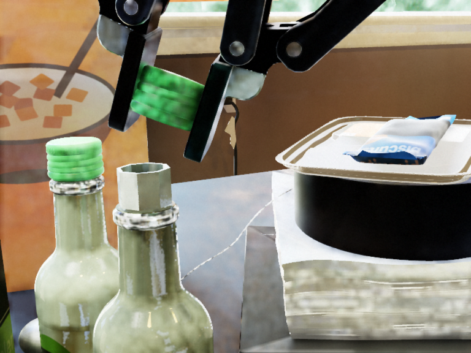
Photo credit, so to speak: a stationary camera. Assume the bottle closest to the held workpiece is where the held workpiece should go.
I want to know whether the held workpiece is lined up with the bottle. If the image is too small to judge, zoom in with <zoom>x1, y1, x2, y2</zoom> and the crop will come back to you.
<zoom>90, 60, 240, 210</zoom>
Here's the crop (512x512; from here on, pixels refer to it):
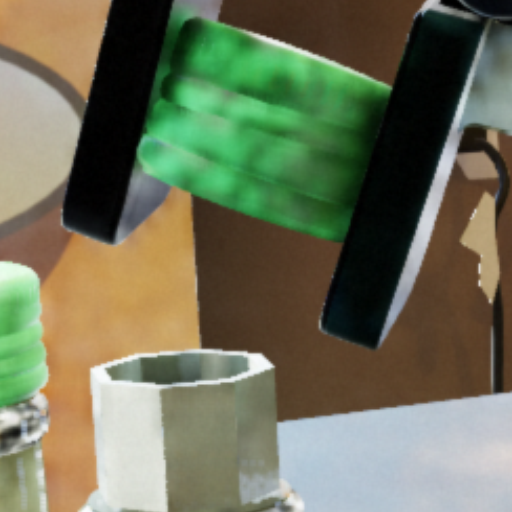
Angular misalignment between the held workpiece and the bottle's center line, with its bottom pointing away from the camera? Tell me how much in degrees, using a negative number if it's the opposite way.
-3
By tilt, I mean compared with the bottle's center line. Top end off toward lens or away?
away
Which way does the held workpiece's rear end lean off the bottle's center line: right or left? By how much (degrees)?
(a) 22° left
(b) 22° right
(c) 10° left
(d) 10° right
b
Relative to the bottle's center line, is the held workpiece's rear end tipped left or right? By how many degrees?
Right, 22°
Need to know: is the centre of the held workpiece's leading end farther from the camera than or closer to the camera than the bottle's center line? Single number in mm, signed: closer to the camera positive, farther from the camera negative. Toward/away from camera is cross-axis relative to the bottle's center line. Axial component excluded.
6.5
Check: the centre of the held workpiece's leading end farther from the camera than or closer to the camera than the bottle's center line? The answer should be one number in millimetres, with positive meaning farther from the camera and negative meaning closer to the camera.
-6.5
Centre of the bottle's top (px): (181, 367)
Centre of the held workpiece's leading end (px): (245, 206)
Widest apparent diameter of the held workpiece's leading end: 241 px
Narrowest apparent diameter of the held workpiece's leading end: 14 px
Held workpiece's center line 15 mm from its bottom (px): (292, 73)
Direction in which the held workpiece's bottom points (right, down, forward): [-0.34, 0.93, 0.10]
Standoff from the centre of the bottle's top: 18.5 mm
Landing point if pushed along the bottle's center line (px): (254, 375)
